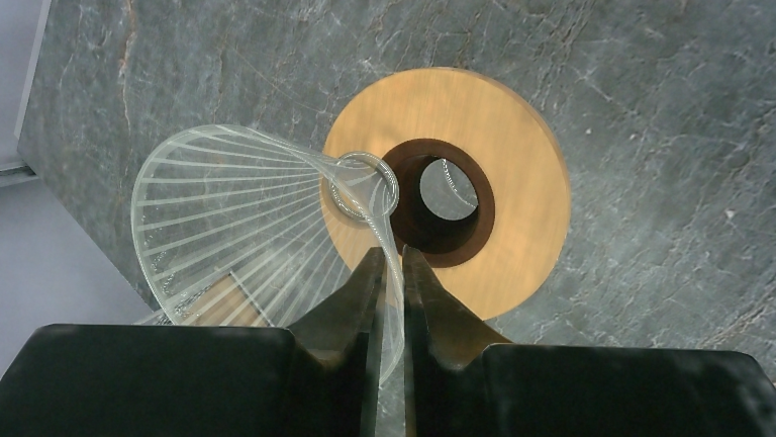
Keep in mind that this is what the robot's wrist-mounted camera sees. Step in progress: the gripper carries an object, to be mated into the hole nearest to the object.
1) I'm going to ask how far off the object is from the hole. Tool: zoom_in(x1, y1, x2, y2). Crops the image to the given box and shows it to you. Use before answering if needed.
zoom_in(190, 0, 600, 410)
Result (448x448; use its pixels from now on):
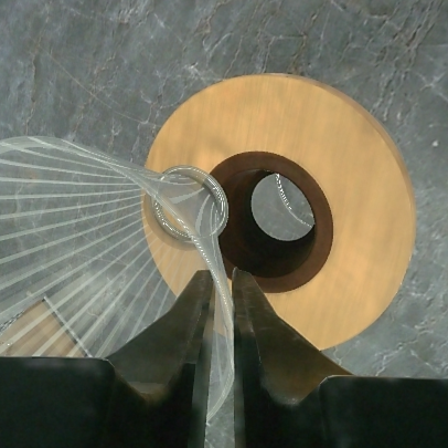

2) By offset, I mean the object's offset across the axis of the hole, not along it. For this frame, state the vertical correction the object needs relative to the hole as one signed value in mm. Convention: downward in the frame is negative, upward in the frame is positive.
-10.3 mm

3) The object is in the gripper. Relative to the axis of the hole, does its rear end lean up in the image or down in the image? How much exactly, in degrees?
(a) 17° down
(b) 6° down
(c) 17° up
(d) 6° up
b

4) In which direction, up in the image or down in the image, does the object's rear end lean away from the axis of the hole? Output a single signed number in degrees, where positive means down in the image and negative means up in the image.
6

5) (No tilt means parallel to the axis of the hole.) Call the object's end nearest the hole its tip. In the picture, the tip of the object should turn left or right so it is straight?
right

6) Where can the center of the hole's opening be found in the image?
[260, 225]

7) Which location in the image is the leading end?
[190, 204]

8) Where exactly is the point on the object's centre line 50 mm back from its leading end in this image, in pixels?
[126, 261]

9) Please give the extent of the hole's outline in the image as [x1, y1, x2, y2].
[210, 170, 314, 277]

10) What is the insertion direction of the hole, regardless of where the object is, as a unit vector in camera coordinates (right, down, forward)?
[0.45, -0.31, 0.84]

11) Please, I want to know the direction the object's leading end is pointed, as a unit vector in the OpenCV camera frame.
[0.37, -0.42, 0.83]

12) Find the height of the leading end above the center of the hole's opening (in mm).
16.7 mm

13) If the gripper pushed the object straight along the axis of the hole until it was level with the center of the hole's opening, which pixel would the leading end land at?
[209, 194]

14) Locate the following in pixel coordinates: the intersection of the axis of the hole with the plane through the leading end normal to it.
[244, 237]

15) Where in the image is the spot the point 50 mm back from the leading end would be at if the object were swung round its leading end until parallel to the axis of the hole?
[114, 244]
